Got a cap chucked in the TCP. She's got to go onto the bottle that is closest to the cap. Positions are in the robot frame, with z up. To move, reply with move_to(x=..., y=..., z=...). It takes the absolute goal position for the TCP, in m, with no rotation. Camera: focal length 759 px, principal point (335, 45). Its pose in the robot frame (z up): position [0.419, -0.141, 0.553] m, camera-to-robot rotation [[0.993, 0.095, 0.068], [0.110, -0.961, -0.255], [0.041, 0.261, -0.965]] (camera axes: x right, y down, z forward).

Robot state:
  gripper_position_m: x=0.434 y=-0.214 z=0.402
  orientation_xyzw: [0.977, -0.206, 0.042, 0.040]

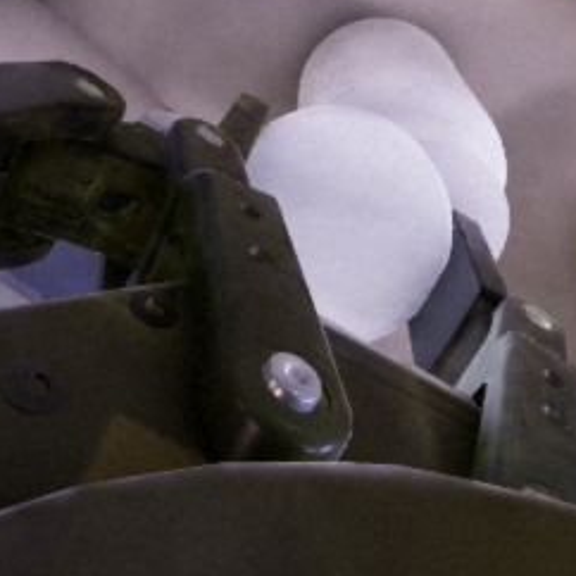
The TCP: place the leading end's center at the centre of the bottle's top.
move_to(x=0.454, y=-0.218, z=0.395)
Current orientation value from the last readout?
[0.977, -0.206, 0.042, 0.040]
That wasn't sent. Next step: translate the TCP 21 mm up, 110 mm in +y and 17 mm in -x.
move_to(x=0.417, y=-0.104, z=0.423)
